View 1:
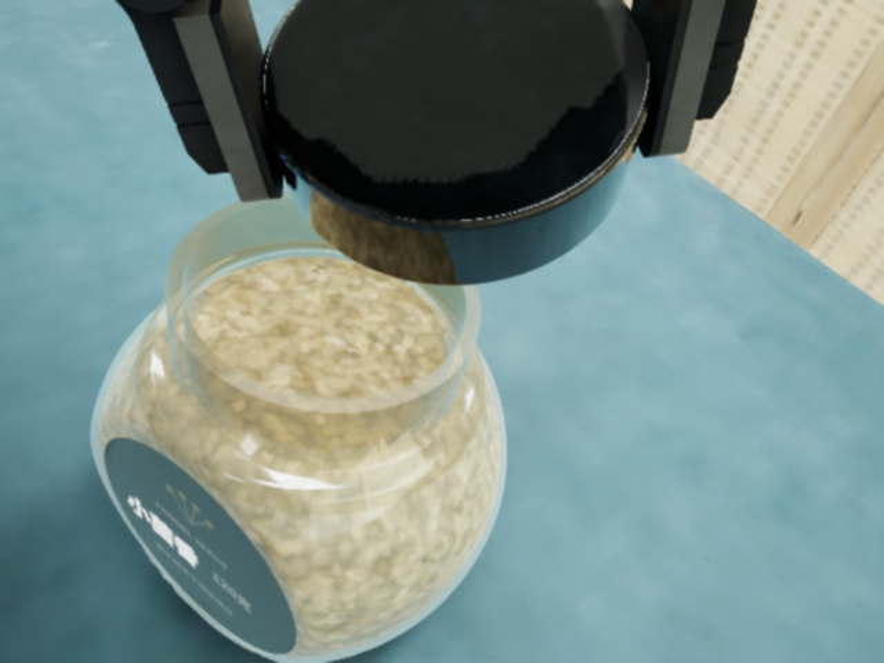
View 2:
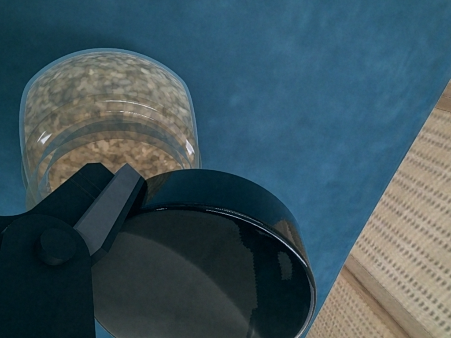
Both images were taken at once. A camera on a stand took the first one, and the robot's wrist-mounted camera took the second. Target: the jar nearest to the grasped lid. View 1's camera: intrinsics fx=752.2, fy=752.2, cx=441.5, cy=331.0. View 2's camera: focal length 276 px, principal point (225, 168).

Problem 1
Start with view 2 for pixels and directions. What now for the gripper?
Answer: Swing the grasped lid's tail end 22° right and 3° away from the camera, pivoting on its leading end. Shift the grasped lid 25.2 mm left and 7.3 mm towards the camera. Then slide it straight on.
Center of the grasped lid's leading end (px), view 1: (455, 135)
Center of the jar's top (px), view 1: (330, 286)
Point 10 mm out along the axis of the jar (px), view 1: (335, 248)
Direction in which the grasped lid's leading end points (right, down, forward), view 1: [0.04, 0.43, 0.90]
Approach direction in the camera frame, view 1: [-0.21, 0.67, 0.71]
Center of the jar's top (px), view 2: (121, 205)
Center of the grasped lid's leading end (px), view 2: (204, 254)
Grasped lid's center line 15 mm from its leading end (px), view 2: (197, 292)
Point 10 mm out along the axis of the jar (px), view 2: (121, 222)
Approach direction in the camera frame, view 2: [-0.32, -0.47, 0.82]
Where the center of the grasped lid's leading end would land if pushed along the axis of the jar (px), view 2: (187, 207)
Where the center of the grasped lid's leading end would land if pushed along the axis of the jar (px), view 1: (427, 243)
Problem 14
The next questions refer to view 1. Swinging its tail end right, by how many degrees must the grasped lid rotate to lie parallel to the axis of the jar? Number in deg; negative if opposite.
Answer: 12
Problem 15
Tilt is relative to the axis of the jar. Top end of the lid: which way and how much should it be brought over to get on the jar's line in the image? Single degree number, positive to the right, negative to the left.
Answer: 12°
